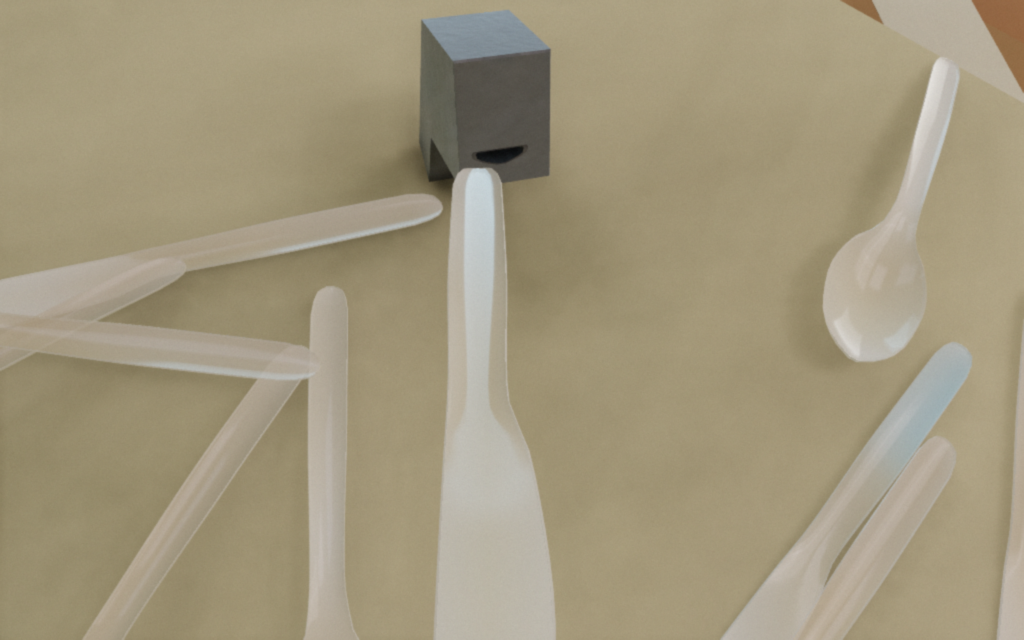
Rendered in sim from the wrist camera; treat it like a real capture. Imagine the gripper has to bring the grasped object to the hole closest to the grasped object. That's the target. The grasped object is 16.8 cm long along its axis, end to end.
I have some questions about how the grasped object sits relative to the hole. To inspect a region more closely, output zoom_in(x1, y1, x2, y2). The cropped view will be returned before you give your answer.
zoom_in(370, 110, 580, 320)
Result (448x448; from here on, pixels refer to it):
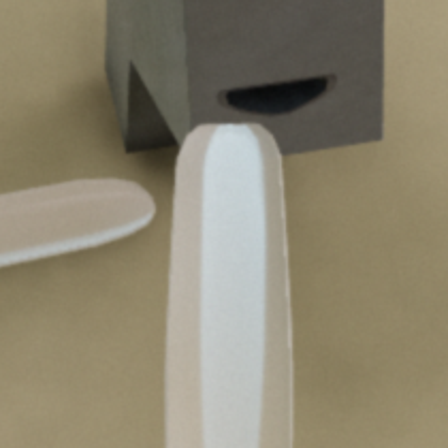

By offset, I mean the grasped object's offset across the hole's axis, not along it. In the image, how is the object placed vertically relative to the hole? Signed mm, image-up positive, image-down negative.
+2 mm

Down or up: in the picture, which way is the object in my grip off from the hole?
up

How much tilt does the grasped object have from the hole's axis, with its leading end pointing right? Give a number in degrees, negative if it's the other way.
15

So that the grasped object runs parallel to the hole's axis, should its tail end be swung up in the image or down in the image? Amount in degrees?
1 degree up
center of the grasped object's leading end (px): (228, 125)
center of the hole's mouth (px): (277, 98)
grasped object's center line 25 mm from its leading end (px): (231, 233)
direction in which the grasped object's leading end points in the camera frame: [-0.04, -0.60, 0.80]
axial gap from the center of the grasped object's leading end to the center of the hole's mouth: 10 mm
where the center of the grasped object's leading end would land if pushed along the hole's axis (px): (206, 89)
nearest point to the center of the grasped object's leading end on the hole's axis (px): (302, 134)
